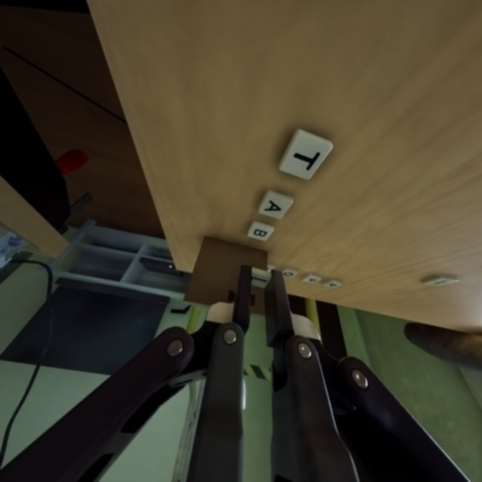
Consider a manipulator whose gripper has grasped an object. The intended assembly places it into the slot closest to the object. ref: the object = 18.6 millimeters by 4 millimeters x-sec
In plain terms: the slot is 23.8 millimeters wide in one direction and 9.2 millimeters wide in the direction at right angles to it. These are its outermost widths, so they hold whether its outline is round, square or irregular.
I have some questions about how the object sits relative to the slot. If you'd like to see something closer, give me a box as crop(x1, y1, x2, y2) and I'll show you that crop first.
crop(200, 240, 300, 340)
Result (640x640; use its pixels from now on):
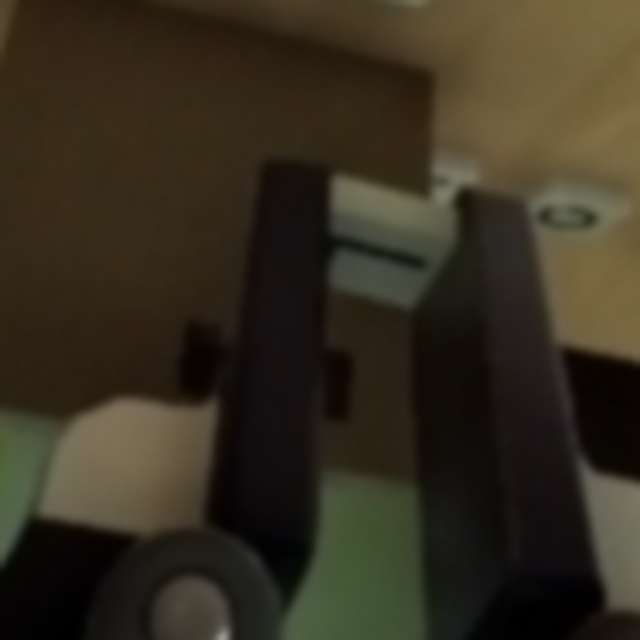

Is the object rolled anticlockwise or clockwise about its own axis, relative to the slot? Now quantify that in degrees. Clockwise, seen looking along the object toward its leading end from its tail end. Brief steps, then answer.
Across its leading end, its midline runs from (275, 256) to (432, 299)
Matched to the slot, that would run from (273, 264) to (432, 290)
So it's rolled about 7° clockwise
Answer: 7 degrees clockwise

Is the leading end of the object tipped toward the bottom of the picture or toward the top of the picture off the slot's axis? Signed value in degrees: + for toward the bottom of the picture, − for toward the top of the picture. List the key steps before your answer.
Leading end at (353, 277)
10 mm back along its center line: (373, 241)
If it were straight, that would be at (385, 252)
The difference has a component of 9.5 px toward the top of the picture
At about 9.29 px/mm, that's 9.5 / 9.29 = 1.0 mm
Its tail end leans asin(1.0 / 10) = 6° that way, so its leading end points toward the bottom of the picture
Answer: 6

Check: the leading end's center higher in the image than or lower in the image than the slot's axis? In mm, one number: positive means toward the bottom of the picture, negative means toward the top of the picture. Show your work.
Leading end at (353, 277), slot at (267, 371)
Gap along the axis ≈ 26.5 mm
Pushed straight in, it lands at (288, 329)
Its miss has a component of 43.2 px toward the top of the picture
Scale that way ≈ 7.66 px/mm
Offset = 43.2 / 7.66 = 5.6 mm
Answer: -5.6

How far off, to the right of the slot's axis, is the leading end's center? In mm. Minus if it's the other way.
3.1

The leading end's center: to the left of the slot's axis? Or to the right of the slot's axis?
right

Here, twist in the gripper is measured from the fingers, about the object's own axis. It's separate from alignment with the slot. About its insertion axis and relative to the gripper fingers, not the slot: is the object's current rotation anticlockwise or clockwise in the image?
clockwise

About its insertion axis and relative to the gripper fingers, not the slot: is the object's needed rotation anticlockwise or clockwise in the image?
anticlockwise
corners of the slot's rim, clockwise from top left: (187, 319), (353, 353), (348, 424), (175, 391)
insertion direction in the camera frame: [-0.26, 0.51, 0.82]
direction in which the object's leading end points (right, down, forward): [-0.13, 0.61, 0.78]
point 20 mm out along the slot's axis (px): (312, 339)
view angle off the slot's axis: 18 degrees
